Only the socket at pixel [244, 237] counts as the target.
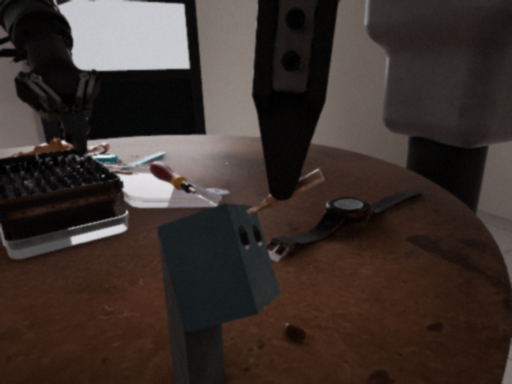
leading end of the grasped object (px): (247, 213)
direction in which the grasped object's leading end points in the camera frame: [-0.84, 0.46, 0.29]
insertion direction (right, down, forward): [-0.91, 0.32, 0.26]
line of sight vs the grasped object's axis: 70 deg
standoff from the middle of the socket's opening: 0.0046 m
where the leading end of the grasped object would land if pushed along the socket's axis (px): (235, 217)

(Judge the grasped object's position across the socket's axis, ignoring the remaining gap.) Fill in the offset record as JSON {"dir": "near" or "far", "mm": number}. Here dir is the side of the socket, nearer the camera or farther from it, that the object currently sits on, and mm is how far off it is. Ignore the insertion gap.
{"dir": "near", "mm": 2.1}

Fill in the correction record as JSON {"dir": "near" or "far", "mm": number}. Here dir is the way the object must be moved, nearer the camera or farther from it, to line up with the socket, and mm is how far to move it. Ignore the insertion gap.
{"dir": "far", "mm": 2.1}

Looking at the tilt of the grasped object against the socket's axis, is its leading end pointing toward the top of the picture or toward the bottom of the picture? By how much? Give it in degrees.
9 deg down

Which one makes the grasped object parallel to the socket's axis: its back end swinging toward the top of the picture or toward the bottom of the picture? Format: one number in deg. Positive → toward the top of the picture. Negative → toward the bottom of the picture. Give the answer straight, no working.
-9

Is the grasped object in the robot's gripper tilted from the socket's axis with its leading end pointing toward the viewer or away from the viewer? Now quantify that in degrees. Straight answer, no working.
3 deg away
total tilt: 9 deg
